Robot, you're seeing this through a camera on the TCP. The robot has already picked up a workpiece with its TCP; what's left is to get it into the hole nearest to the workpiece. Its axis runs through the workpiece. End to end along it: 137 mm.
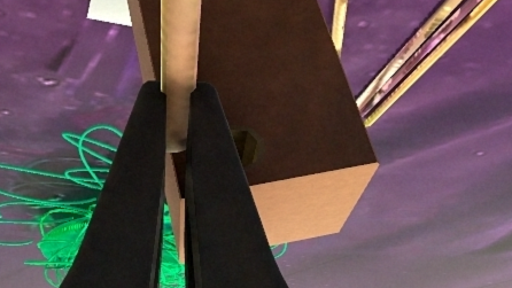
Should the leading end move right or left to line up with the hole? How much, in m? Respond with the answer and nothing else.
right, 0.009 m
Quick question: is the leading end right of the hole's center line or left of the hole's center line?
left
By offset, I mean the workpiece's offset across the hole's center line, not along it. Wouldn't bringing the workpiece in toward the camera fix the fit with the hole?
No
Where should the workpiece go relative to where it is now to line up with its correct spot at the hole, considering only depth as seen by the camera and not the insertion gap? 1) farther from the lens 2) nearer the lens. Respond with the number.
1
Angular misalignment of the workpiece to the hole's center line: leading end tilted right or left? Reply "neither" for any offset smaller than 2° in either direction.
neither
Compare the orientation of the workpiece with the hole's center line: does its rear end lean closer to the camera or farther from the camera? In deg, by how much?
closer, 1°
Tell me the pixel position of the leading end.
(176, 144)
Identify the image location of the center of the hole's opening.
(229, 150)
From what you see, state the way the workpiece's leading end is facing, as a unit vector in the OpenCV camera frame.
[-0.05, 0.50, 0.87]
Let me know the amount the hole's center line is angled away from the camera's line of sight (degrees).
27°
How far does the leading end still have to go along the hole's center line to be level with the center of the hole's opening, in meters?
0.004 m
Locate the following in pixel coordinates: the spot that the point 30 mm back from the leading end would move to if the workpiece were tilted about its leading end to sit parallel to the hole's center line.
(176, 31)
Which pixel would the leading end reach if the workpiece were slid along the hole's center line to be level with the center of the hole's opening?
(176, 154)
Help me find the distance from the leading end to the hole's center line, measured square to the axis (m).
0.009 m
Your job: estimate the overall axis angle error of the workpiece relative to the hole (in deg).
1°
